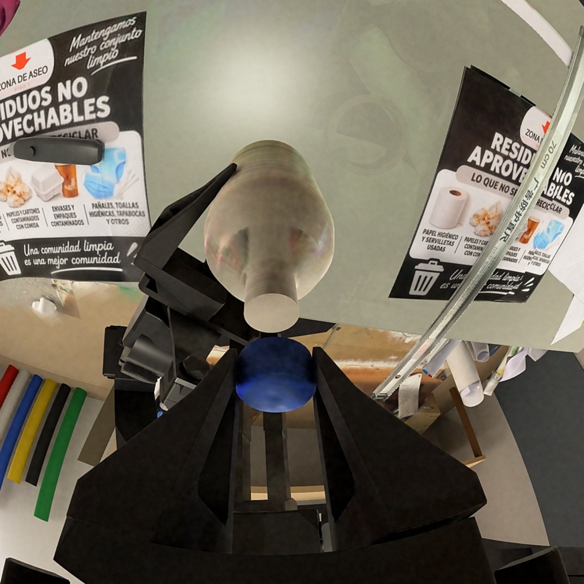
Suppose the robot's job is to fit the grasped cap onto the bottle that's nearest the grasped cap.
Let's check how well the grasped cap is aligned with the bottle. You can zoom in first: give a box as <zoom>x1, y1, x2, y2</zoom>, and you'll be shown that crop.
<zoom>220, 280, 370, 430</zoom>
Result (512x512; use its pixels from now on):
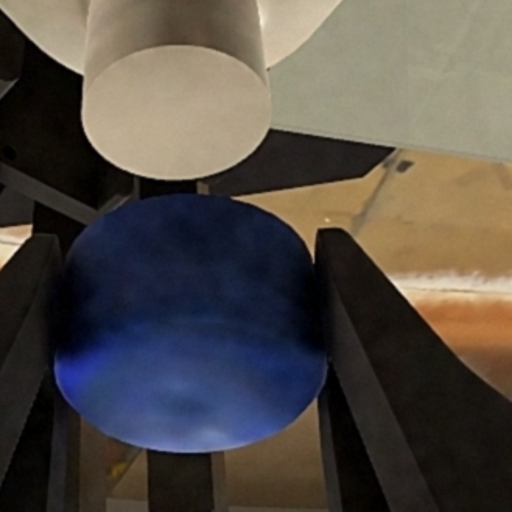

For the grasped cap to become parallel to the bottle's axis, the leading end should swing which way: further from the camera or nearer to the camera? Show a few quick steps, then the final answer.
Leading end at [189, 281]
10 mm back along its center line: [190, 353]
If it were straight, that would be at [192, 357]
The difference has a component of 3.9 px nearer to the camera
At about 4.77 px/mm, that's 3.9 / 4.77 = 0.8 mm
Its back end leans asin(0.8 / 10) = 5° that way, so its leading end points further from the camera
Answer: Nearer

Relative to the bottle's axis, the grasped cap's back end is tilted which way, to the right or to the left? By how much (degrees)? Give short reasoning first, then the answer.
Leading end at [189, 281]
10 mm back along its center line: [190, 353]
If it were straight, that would be at [192, 357]
The difference has a component of 2.3 px to the left
At about 9.43 px/mm, that's 2.3 / 9.43 = 0.2 mm
Its back end leans asin(0.2 / 10) = 1° that way, so its leading end points to the right
Answer: Left, 1 degree

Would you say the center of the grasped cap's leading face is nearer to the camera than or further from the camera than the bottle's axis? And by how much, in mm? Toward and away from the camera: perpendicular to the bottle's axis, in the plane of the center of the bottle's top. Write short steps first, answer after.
Leading end at [189, 281], bottle at [176, 117]
Gap along the axis ≈ 23.1 mm
Pushed straight on, it lands at [182, 133]
Its miss has a component of 16.3 px further from the camera
Scale that way ≈ 5.48 px/mm
Offset = 16.3 / 5.48 = 3.0 mm
Answer: Further, 3.0 mm
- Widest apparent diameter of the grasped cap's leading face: 249 px
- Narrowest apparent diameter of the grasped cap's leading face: 160 px
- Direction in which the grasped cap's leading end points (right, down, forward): [-0.05, -0.59, 0.81]
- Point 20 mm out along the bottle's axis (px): [182, 243]
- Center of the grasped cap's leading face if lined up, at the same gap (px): [183, 266]
